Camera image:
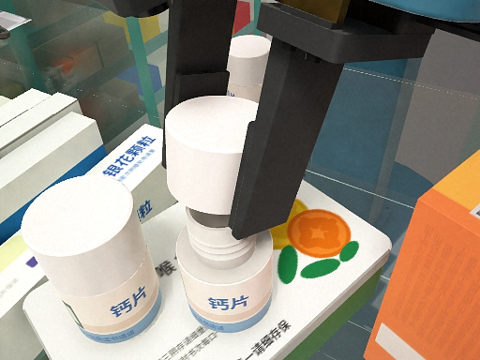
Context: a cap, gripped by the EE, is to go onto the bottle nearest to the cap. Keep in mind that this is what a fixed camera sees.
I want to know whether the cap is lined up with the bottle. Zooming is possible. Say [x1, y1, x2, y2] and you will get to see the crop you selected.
[140, 100, 310, 270]
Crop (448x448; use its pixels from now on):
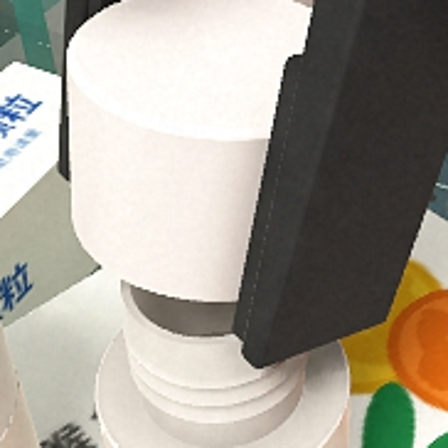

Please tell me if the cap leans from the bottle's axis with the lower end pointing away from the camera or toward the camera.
Toward

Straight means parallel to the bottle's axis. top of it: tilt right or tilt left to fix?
left

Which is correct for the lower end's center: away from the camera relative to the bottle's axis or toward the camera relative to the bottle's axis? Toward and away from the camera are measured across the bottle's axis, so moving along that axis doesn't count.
Away

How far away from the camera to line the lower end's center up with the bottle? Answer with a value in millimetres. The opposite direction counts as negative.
-8.9

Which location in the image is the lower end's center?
x=211, y=212

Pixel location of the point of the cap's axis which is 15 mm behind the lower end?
x=216, y=125

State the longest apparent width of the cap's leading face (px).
276

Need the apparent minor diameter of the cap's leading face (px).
165

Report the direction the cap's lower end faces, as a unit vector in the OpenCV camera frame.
[-0.07, 0.80, 0.59]

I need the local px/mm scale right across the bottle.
7.0

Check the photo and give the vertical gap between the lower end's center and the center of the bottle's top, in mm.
3.8

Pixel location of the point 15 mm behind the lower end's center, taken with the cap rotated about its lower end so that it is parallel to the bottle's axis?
x=202, y=132

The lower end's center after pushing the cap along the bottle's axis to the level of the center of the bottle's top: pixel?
x=213, y=230
